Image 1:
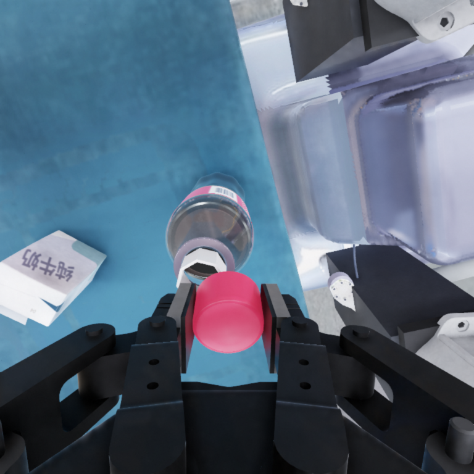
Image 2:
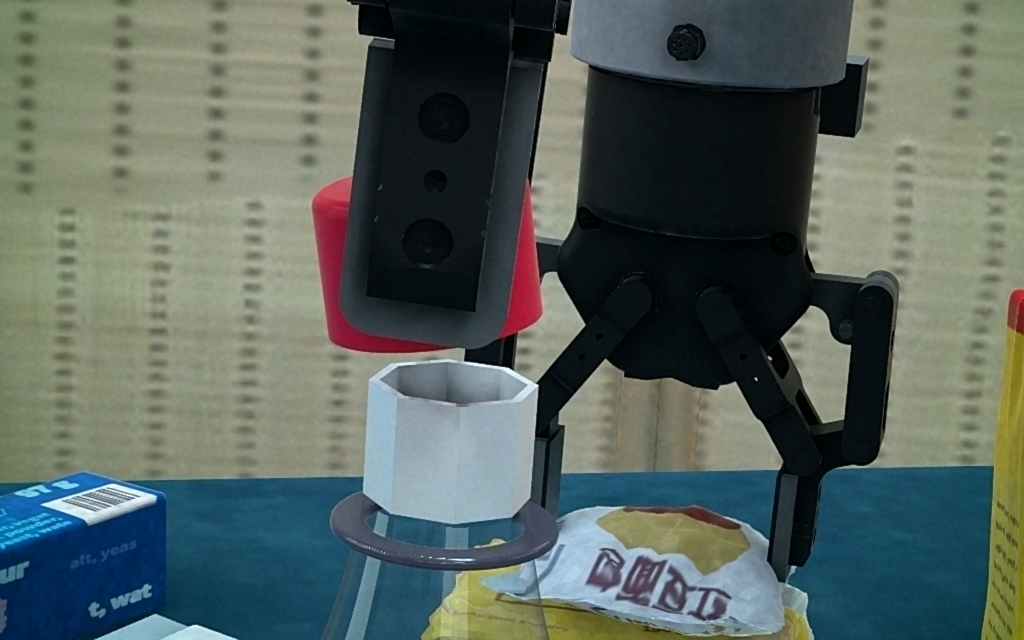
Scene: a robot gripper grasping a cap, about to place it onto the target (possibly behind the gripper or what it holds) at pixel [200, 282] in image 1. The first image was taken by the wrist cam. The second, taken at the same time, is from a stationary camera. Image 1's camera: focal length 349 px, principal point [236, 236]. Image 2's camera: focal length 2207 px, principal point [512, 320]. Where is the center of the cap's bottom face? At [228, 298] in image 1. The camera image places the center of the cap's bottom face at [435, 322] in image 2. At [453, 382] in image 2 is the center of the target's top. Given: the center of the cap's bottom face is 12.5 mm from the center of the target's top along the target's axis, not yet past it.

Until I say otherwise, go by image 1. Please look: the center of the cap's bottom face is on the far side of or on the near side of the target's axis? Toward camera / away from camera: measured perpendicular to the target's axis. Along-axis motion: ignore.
Far side
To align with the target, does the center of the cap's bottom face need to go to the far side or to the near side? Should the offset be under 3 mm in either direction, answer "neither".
neither
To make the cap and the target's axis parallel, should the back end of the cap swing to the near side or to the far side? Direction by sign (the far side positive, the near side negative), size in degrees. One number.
-10
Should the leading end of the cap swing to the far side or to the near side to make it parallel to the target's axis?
Far side
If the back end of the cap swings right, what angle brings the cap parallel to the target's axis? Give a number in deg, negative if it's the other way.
-2
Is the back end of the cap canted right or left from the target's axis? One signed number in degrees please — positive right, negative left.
2
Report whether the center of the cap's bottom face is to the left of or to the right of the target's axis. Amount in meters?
Right, 0.014 m
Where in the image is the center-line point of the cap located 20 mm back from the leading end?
[228, 327]
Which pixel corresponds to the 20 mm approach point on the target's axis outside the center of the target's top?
[197, 301]
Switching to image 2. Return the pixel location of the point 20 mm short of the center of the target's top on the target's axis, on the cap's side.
[462, 249]
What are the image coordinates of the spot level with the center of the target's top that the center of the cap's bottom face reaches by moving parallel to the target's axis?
[430, 407]
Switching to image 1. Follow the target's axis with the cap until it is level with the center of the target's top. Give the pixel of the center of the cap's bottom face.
[228, 287]
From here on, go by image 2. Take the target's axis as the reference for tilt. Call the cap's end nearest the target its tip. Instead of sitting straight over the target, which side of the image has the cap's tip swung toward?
Right
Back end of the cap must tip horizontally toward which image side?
Right
